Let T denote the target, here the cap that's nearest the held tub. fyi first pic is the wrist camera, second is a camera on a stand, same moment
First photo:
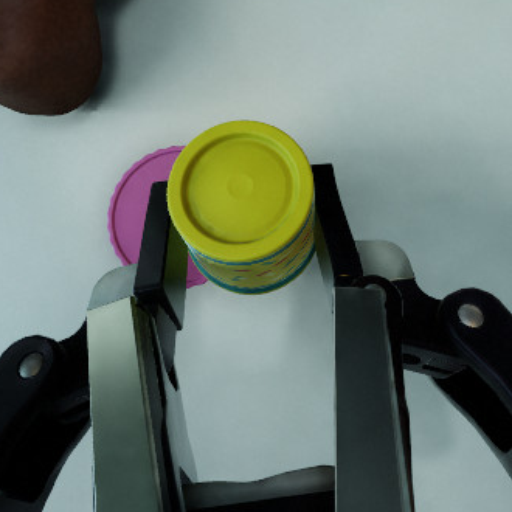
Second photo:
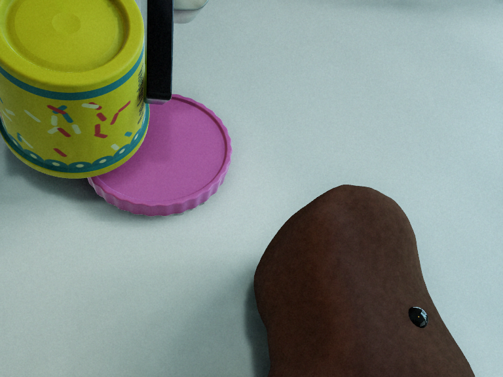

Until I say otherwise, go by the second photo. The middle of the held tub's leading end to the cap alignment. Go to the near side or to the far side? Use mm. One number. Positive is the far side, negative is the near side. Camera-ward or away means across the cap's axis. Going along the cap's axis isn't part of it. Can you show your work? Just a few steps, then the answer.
Leading end at (76, 114), cap at (158, 145)
Gap along the axis ≈ 9.8 mm
Pushed straight on, it lands at (81, 134)
Its miss has a component of 17.6 px to the far side
Scale that way ≈ 2.16 px/mm
Offset = 17.6 / 2.16 = 8.1 mm
So: -8.1
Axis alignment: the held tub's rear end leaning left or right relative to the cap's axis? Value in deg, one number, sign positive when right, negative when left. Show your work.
Leading end at (76, 114)
30 mm back along its center line: (70, 61)
If it were straight, that would be at (60, 40)
The difference has a component of 8.4 px right
At about 3.81 px/mm, that's 8.4 / 3.81 = 2.2 mm
Its rear end leans asin(2.2 / 30) = 4° that way, so its leading end points left
So: 4
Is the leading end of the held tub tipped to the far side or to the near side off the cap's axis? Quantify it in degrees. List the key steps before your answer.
If it were straight, the held tub would be seen about 44° from end-on
It's seen about 29° from end-on
Its rear end leans 44 - 29 = 15° to the near side, so its leading end points to the far side
So: Far side, 15°
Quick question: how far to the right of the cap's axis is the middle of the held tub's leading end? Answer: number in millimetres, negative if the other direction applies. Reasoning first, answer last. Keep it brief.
Leading end at (76, 114), cap at (158, 145)
Gap along the axis ≈ 9.8 mm
Pushed straight on, it lands at (81, 134)
Its miss has a component of 75.6 px left
Scale that way ≈ 2.92 px/mm
Offset = 75.6 / 2.92 = 25.9 mm
So: -25.9
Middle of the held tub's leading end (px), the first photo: (253, 225)
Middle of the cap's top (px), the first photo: (180, 215)
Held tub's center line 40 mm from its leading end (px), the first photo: (242, 192)
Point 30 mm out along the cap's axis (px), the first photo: (168, 215)
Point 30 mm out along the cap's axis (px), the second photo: (157, 82)
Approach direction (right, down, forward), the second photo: [-0.16, 0.57, 0.81]
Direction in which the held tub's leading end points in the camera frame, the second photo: [-0.28, 0.34, 0.90]
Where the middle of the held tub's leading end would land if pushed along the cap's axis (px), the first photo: (252, 224)
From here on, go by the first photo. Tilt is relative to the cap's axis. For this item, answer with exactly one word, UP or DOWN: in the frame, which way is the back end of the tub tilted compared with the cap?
UP
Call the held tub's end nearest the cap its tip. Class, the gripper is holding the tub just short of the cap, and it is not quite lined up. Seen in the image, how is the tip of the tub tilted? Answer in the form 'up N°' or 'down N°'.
down 14°
